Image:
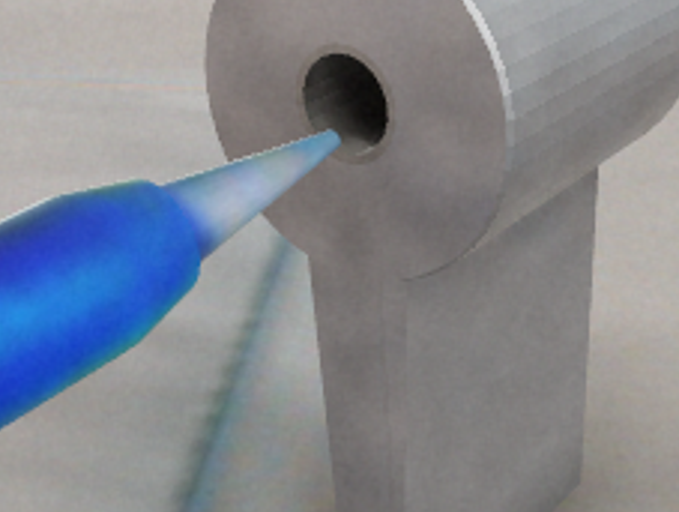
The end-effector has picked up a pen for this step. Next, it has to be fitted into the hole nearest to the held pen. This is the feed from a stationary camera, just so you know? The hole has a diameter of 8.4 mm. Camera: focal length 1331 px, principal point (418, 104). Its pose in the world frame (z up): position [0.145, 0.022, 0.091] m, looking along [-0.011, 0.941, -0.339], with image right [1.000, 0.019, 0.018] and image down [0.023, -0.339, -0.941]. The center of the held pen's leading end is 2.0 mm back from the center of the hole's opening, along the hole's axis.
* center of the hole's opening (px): (344, 104)
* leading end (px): (332, 139)
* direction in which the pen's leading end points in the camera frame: [0.62, -0.35, 0.71]
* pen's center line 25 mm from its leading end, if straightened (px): (96, 252)
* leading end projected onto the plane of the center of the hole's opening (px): (348, 132)

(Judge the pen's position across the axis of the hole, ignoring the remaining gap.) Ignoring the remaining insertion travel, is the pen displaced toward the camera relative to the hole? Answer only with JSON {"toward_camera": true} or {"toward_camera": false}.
{"toward_camera": false}

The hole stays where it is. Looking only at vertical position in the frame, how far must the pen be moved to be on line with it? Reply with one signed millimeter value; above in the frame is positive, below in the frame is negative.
+2 mm

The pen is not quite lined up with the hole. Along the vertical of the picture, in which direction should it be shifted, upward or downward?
Upward

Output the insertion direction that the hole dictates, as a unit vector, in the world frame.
[0.54, 0.84, 0.00]

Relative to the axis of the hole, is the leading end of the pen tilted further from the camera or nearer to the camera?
nearer

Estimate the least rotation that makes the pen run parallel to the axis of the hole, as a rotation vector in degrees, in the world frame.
[-5, 3, 4]

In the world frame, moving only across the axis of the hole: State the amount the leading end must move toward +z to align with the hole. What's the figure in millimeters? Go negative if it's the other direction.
2

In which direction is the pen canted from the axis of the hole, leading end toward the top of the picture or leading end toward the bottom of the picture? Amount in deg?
up, 3°
